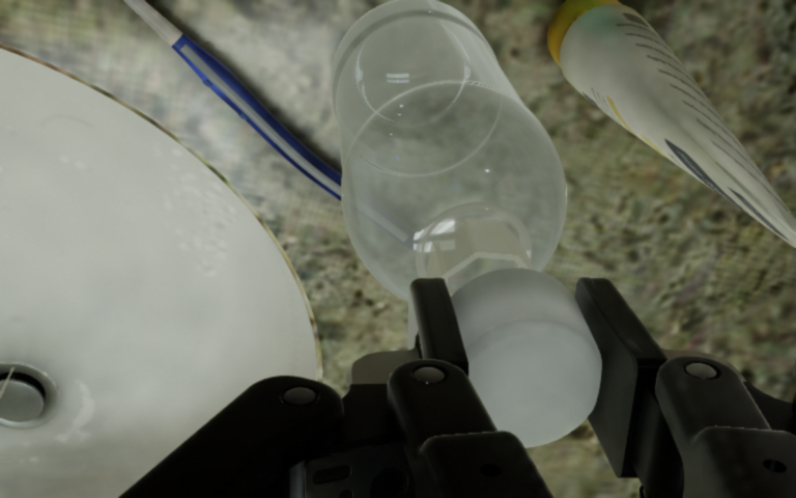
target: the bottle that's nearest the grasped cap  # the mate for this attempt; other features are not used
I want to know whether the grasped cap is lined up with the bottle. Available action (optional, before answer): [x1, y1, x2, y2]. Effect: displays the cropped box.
[360, 170, 630, 440]
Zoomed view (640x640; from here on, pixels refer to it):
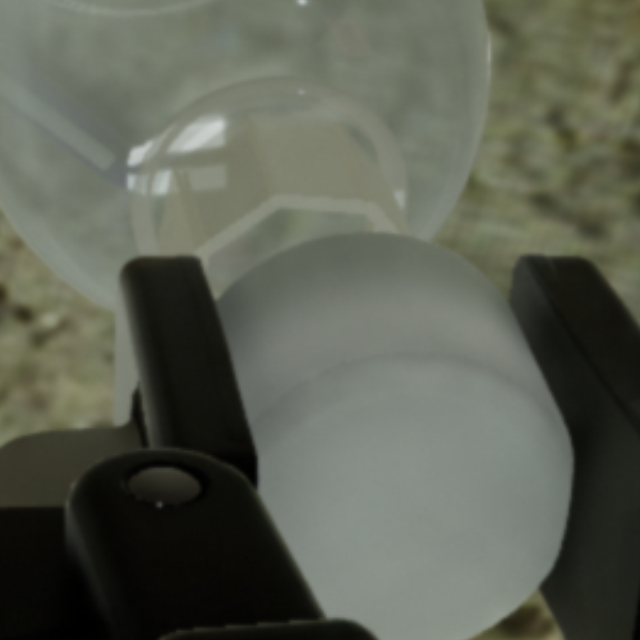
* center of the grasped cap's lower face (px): x=351, y=386
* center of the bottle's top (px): x=302, y=301
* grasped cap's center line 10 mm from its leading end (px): x=374, y=452
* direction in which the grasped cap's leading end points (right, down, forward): [-0.06, -0.43, 0.90]
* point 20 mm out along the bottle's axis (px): x=344, y=429
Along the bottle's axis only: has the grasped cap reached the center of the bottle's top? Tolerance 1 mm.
no
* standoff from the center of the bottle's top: 20.6 mm
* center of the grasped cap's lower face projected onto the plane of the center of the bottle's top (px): x=307, y=257
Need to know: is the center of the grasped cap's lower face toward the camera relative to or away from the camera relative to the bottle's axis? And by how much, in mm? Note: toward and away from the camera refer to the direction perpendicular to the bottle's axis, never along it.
4.4 mm toward
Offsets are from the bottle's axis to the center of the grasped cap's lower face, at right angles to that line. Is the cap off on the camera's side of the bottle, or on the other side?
the camera's side
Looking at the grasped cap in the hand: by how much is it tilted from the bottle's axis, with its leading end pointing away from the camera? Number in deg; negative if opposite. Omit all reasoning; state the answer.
4
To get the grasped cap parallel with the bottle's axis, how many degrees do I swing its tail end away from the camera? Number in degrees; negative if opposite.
4
